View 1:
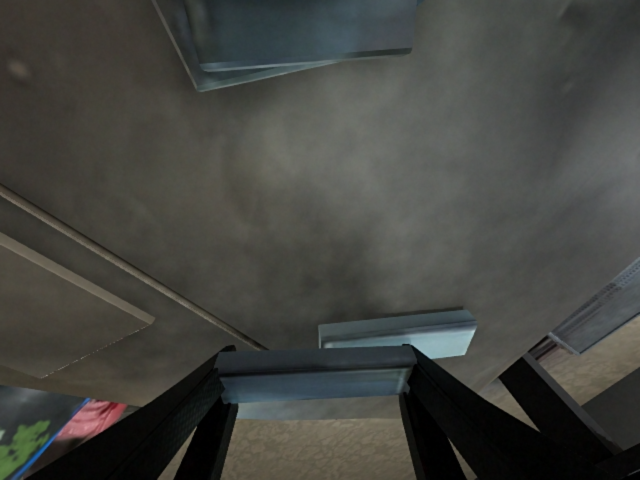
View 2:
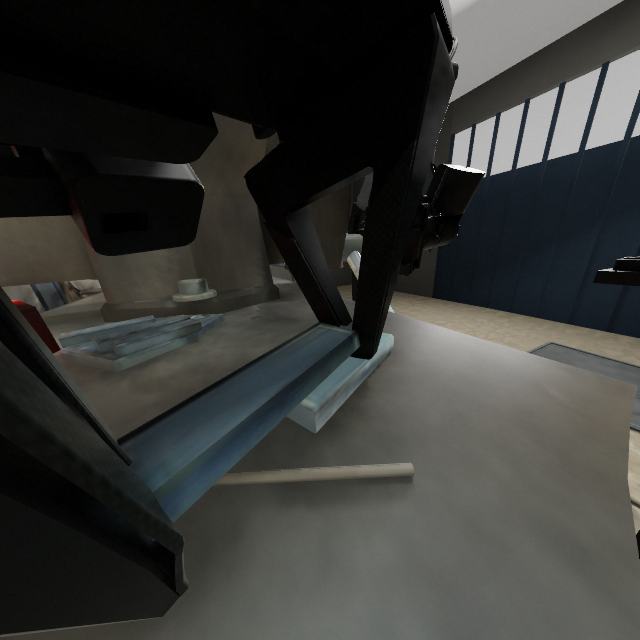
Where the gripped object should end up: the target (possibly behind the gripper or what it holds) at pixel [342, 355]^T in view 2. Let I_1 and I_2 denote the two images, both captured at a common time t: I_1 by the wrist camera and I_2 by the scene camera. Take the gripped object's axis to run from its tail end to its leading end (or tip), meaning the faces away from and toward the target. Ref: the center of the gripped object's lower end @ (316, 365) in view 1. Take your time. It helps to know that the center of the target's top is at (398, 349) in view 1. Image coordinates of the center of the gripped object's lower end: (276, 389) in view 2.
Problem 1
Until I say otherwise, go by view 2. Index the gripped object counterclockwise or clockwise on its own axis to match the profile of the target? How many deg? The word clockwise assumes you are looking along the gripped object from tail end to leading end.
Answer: Counterclockwise, 1 degree
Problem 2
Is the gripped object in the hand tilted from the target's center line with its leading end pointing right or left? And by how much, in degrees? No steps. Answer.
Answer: Right, 3 degrees
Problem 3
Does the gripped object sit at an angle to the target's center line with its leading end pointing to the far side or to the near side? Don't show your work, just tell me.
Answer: Far side
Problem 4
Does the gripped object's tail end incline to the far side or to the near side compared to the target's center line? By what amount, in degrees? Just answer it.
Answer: Near side, 3 degrees
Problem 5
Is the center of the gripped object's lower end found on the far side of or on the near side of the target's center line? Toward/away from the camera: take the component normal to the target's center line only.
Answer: Near side
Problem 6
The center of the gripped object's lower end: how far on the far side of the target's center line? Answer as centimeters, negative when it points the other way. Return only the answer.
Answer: -2.3
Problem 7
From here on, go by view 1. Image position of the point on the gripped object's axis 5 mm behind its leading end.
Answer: (317, 379)
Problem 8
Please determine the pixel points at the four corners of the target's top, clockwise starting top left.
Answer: (320, 340), (479, 321), (464, 356), (320, 375)
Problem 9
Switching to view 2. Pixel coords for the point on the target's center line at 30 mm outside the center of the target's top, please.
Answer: (340, 276)
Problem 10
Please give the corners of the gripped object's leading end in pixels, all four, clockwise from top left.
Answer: (121, 467), (319, 335), (361, 346), (150, 544)
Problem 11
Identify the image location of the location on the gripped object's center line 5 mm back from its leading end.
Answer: (273, 373)
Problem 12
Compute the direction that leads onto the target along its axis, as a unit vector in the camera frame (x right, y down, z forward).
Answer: [0.05, 0.95, 0.31]
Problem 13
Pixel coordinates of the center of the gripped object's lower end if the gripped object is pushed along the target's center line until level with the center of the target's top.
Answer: (278, 400)
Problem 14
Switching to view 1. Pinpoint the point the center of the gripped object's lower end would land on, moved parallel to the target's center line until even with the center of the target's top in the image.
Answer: (315, 356)
